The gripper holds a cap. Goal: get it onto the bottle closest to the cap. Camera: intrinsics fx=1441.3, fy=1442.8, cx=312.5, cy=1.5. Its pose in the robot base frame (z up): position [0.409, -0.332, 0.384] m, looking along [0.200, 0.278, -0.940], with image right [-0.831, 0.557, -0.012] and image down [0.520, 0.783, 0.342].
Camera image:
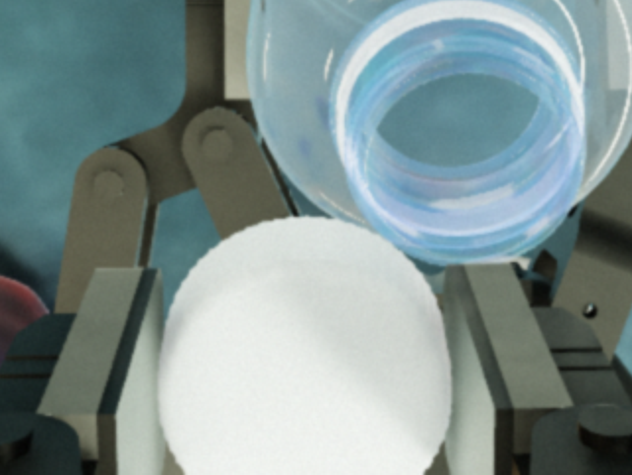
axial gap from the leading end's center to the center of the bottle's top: 16 mm
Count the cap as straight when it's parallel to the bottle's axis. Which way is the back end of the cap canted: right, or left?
It's canted right.
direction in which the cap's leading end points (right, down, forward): [0.00, -0.21, 0.98]
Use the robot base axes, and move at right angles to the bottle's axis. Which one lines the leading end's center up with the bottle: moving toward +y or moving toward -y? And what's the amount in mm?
-y, 1 mm
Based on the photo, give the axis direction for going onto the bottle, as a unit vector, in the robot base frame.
[0.00, 0.00, -1.00]
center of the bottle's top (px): (468, 167)
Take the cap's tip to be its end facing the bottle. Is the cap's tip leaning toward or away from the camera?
It's leaning away from the camera.
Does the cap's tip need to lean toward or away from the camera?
It needs to lean toward the camera.
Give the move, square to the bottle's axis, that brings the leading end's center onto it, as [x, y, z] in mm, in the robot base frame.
[-24.0, -1.4, 0.0]
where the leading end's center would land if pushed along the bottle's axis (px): (307, 273)
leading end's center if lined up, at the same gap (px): (481, 234)
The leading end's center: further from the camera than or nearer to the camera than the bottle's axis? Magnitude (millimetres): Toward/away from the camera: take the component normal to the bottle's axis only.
further, 13 mm
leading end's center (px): (304, 349)
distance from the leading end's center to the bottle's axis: 24 mm
